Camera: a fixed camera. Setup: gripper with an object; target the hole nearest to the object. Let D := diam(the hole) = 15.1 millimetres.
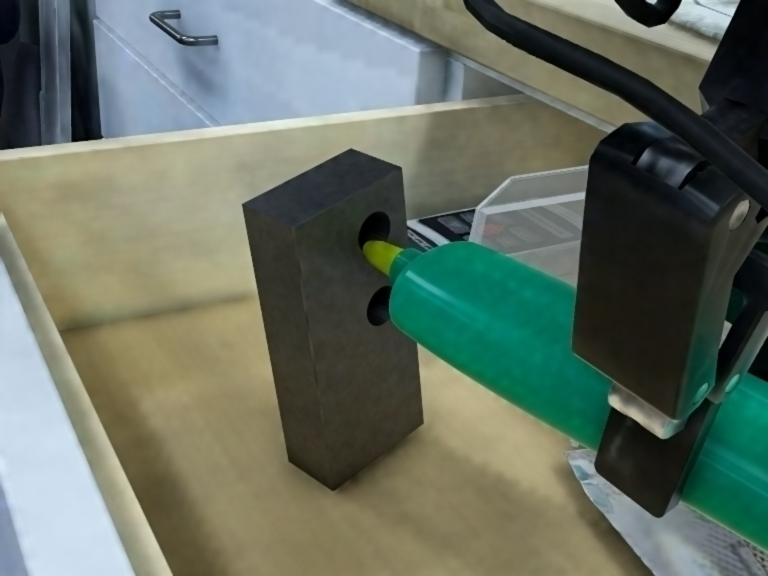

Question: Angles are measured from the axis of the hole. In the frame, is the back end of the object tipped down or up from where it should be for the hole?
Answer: down

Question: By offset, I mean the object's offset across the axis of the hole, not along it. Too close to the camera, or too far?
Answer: Too close.

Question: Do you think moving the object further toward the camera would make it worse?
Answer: Yes

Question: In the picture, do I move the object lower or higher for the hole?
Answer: Move it higher in the picture.
